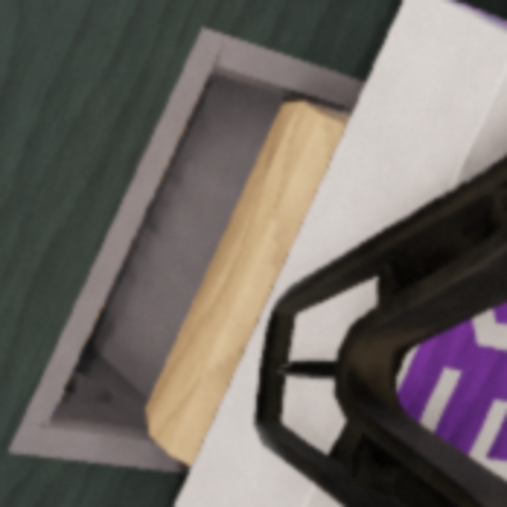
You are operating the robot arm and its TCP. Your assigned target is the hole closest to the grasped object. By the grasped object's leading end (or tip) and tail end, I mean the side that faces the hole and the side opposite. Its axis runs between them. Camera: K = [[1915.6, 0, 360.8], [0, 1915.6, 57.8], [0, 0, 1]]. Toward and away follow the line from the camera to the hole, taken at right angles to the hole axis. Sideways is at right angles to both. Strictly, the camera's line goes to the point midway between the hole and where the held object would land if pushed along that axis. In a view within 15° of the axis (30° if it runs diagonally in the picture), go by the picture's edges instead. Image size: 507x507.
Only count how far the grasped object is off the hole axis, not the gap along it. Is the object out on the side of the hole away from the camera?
Yes
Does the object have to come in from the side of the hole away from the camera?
Yes
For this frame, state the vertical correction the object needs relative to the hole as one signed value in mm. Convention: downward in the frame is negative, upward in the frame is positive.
-3.9 mm
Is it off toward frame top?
Yes
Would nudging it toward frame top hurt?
Yes
